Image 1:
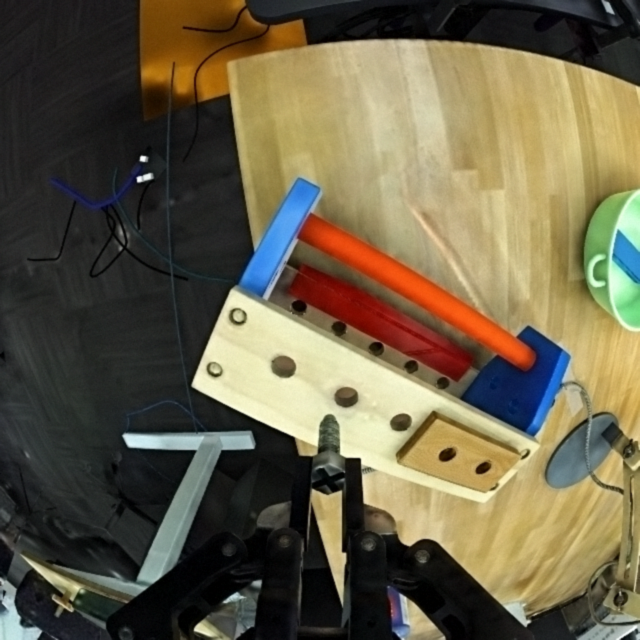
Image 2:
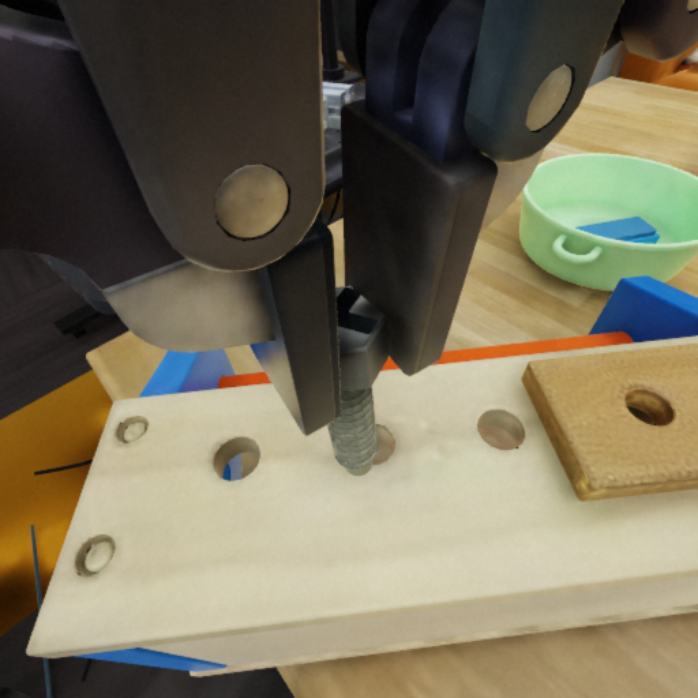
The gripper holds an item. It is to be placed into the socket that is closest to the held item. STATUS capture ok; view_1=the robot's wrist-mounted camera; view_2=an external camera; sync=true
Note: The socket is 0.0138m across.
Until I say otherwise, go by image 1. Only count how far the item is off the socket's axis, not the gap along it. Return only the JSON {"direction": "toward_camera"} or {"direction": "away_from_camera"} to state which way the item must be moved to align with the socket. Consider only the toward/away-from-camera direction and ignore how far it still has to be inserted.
{"direction": "toward_camera"}
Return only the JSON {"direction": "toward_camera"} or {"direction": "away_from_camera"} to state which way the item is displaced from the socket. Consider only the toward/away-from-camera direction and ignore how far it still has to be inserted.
{"direction": "away_from_camera"}
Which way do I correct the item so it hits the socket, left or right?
right
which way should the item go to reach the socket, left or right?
right
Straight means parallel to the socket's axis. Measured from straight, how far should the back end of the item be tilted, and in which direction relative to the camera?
5°, away from the camera
